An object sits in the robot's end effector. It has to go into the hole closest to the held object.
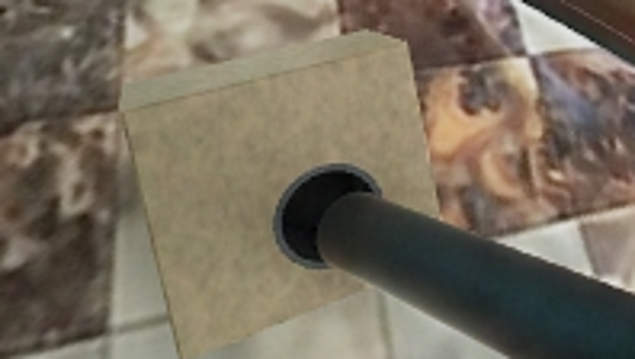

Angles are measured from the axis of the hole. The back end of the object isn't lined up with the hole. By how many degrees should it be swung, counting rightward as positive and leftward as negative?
-16°
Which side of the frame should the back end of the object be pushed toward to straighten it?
Left
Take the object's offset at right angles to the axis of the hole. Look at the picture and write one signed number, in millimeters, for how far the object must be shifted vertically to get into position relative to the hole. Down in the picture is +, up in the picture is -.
-2.4 mm
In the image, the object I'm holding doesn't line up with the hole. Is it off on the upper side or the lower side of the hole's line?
lower
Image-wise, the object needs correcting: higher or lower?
Higher
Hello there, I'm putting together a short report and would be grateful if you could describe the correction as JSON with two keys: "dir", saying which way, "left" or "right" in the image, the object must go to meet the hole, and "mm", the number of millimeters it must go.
{"dir": "left", "mm": 3.7}
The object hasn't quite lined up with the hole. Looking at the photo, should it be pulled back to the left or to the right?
It should be pulled back to the left.
